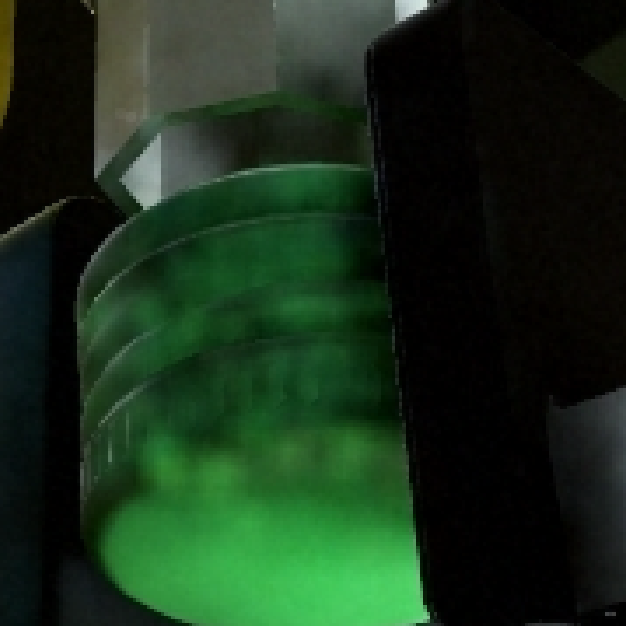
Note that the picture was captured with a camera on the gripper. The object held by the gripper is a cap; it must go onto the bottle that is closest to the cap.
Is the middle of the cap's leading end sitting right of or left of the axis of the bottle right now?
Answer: Right
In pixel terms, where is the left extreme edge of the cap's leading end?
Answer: (79, 287)
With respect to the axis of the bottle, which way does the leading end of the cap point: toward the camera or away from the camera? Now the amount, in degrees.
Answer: Away, 6°
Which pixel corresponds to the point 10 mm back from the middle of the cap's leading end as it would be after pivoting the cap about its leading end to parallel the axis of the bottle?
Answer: (306, 438)
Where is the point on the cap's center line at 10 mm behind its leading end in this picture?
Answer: (309, 429)
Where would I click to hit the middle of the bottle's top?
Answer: (269, 181)
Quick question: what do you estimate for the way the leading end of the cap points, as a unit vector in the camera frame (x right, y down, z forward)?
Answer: [-0.02, -0.79, 0.61]
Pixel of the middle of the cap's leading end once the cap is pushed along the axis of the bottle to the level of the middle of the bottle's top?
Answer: (296, 168)
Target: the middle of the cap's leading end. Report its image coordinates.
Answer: (300, 276)
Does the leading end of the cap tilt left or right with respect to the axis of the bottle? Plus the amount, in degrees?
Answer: Left, 1°
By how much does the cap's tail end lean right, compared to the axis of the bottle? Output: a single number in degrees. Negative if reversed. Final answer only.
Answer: +1
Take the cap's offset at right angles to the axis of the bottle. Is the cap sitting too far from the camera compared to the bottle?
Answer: No
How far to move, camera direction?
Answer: 1.5 mm away from the camera.
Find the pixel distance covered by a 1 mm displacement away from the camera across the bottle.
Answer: 8.0
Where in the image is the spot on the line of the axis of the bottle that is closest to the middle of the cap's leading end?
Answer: (273, 289)
